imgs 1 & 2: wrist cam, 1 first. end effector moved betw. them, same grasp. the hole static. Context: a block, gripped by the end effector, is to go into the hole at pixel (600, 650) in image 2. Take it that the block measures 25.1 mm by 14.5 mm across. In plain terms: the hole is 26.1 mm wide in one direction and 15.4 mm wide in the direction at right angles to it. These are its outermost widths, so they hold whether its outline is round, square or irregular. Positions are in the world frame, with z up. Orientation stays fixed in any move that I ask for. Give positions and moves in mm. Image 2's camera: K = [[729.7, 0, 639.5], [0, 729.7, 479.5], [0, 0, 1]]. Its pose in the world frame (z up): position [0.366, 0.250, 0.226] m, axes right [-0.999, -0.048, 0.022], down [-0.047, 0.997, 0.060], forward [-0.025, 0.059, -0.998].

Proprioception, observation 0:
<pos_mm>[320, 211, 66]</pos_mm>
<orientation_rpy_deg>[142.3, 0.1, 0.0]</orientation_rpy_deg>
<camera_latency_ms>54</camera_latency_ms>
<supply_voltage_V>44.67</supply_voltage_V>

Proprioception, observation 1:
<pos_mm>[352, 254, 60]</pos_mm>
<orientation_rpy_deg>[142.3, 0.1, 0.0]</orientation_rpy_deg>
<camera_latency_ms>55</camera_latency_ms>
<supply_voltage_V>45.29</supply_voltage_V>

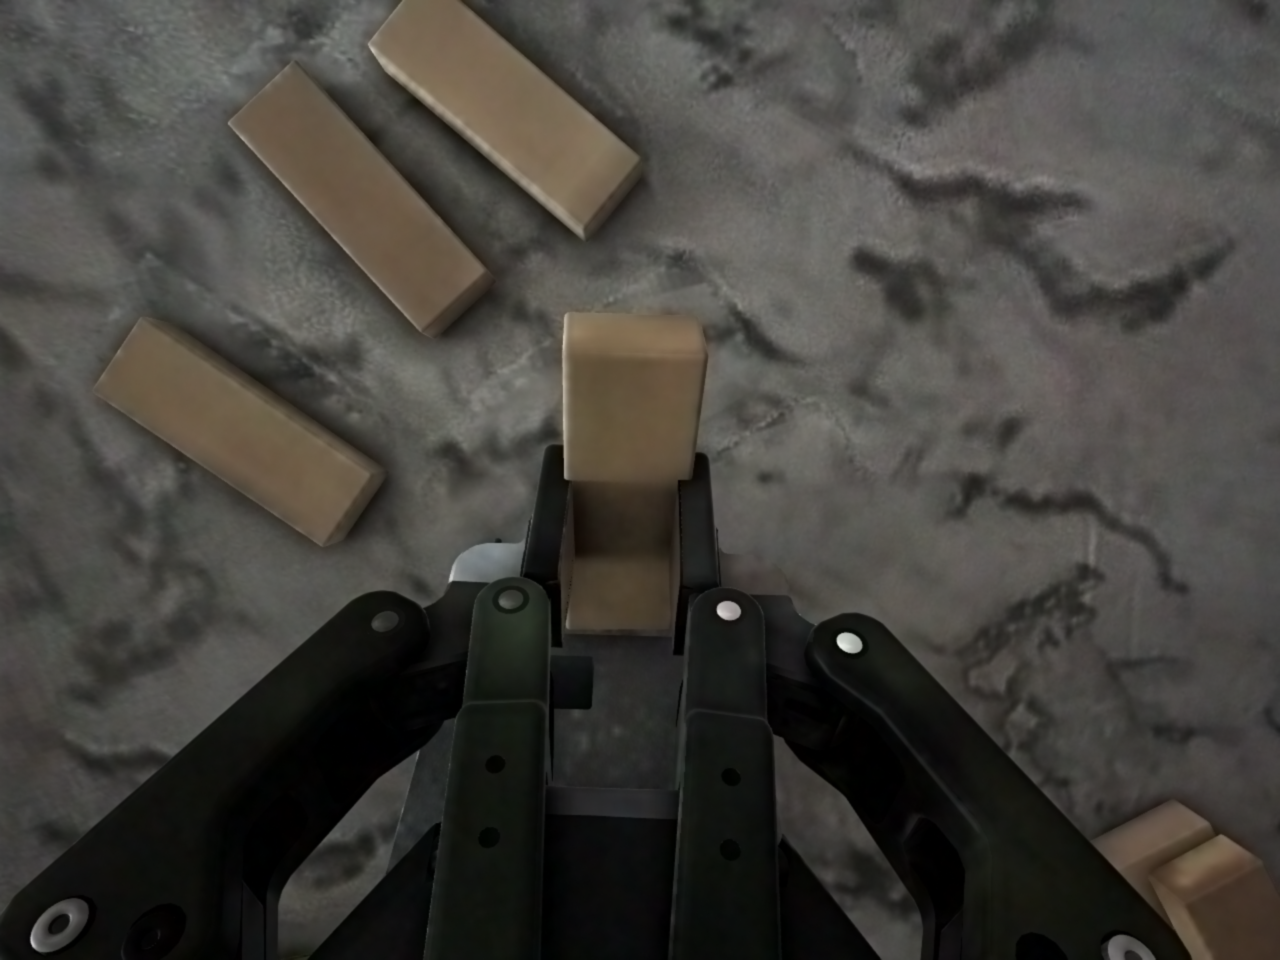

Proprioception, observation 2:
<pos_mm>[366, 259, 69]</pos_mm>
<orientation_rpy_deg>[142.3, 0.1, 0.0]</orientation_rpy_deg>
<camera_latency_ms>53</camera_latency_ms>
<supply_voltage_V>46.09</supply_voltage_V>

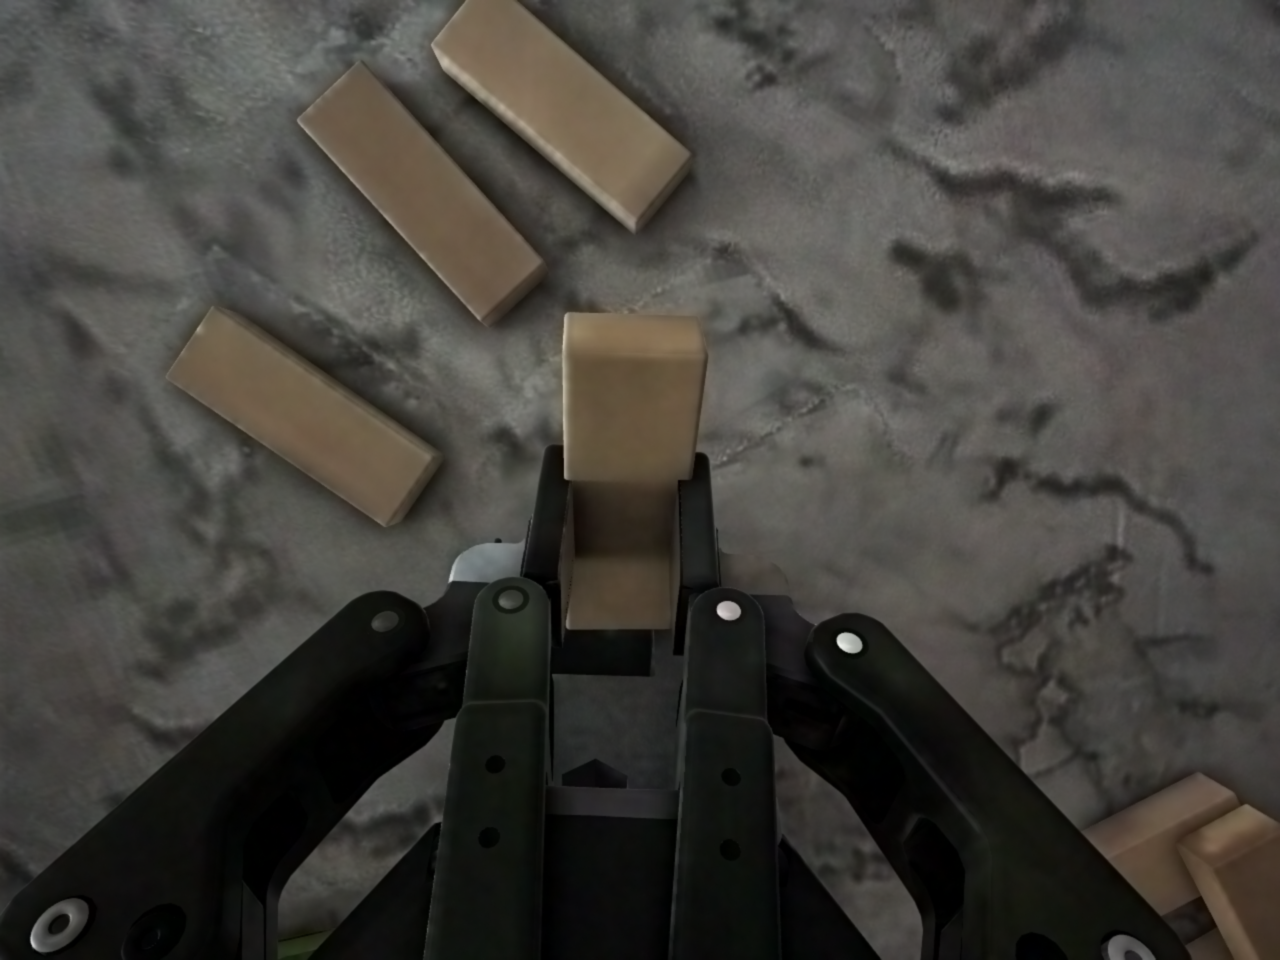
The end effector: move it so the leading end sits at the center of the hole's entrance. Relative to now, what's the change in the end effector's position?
[4, 10, 2]
